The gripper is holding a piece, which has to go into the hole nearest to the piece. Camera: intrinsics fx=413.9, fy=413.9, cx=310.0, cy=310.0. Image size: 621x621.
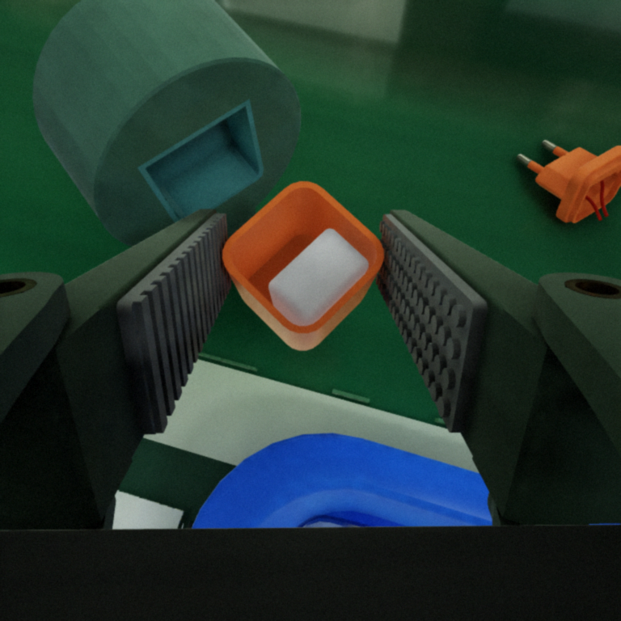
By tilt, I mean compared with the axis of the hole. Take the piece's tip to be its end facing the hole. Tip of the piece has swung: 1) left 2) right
1
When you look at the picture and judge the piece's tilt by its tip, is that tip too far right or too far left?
The tip is too far left.
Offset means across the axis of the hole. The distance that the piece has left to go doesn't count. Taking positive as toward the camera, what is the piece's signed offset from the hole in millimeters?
+3.3 mm
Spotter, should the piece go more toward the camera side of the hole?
No
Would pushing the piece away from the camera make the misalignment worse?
No
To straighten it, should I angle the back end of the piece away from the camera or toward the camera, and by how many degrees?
Toward the camera, 5 degrees
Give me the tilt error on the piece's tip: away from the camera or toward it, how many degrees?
Toward the camera, 5°
